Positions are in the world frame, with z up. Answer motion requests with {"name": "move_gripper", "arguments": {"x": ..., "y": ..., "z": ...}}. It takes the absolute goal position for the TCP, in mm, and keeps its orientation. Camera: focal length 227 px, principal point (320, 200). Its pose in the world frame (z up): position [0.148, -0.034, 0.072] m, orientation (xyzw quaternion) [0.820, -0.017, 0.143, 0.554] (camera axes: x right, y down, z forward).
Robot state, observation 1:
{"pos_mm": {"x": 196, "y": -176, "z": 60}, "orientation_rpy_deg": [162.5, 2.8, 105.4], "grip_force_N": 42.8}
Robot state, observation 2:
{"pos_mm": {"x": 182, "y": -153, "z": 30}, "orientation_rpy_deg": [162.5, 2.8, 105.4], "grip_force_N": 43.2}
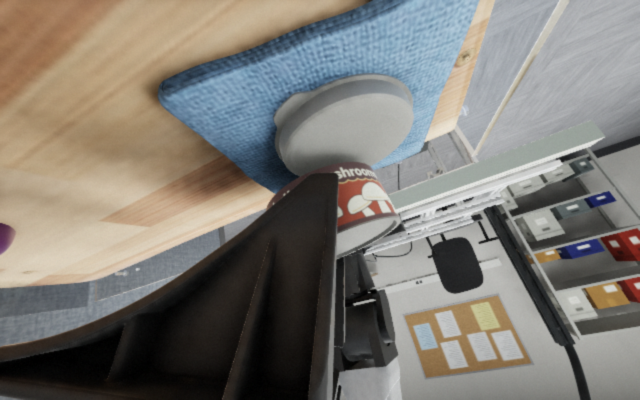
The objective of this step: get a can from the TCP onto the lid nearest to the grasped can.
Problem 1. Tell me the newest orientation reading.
[162.5, 2.8, 105.4]

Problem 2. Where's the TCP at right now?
{"x": 182, "y": -153, "z": 30}

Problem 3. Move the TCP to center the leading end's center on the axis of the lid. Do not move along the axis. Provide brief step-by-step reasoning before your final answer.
Now at {"x": 182, "y": -153, "z": 30}
Move by {"x": 11, "y": 32, "z": 0}
x: 182 + 11 = 193
y: -153 + 32 = -121
z: 30 + 0 = 30
Answer: {"name": "move_gripper", "arguments": {"x": 193, "y": -121, "z": 30}}

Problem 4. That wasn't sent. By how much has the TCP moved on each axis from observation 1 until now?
{"x": -14, "y": 23, "z": -30}
